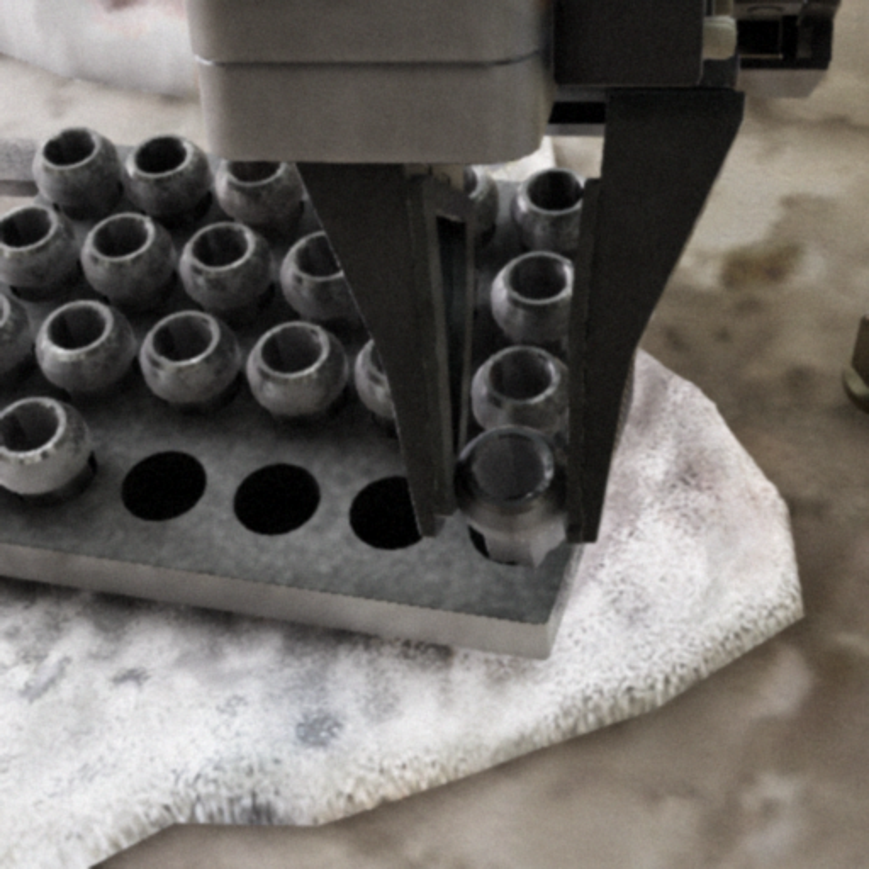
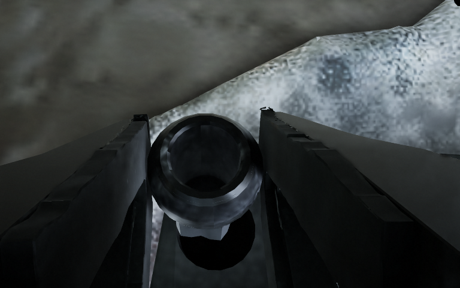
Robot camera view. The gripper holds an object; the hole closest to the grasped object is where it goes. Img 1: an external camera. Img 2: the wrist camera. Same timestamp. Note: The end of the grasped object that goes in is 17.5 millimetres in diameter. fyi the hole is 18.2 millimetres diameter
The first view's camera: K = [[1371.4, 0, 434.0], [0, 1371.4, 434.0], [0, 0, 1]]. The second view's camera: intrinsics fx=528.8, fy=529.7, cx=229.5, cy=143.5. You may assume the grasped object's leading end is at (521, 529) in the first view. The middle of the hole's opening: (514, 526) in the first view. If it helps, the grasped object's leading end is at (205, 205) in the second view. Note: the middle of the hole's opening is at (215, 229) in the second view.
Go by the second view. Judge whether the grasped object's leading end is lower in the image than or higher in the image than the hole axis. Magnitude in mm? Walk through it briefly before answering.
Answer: Bottom at (205, 205), hole at (215, 229)
Gap along the axis ≈ 6.5 mm
Pushed straight in, it lands at (205, 209)
Its miss has a component of 20.2 px toward the top of the picture
Scale that way ≈ 4.27 px/mm
Offset = 20.2 / 4.27 = 4.7 mm
=> higher, 4.7 mm

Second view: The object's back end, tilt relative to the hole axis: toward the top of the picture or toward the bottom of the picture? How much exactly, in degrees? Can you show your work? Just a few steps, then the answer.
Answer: Bottom at (205, 205)
20 mm back along its center line: (205, 172)
If it were straight, that would be at (204, 190)
The difference has a component of 18.3 px toward the top of the picture
At about 5.23 px/mm, that's 18.3 / 5.23 = 3.5 mm
Its back end leans asin(3.5 / 20) = 10° that way, so its bottom points toward the bottom of the picture
=> up, 10°

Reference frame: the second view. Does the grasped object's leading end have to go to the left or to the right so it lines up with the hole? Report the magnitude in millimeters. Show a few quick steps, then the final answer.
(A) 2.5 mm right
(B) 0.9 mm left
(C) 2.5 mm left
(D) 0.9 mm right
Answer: Bottom at (205, 205), hole at (215, 229)
Gap along the axis ≈ 6.5 mm
Pushed straight in, it lands at (205, 209)
Its miss has a component of 10.8 px to the left
Scale that way ≈ 4.25 px/mm
Offset = 10.8 / 4.25 = 2.5 mm
=> A
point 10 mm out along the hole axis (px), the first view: (511, 498)
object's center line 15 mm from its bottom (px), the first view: (515, 498)
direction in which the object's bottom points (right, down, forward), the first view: [0.13, 0.46, 0.88]
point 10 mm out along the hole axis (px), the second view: (216, 225)
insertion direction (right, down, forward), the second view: [-0.04, 0.25, 0.97]
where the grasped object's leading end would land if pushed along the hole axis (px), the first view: (523, 547)

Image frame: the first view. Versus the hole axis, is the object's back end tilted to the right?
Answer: no

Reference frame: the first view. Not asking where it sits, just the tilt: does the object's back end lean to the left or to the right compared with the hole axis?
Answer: left
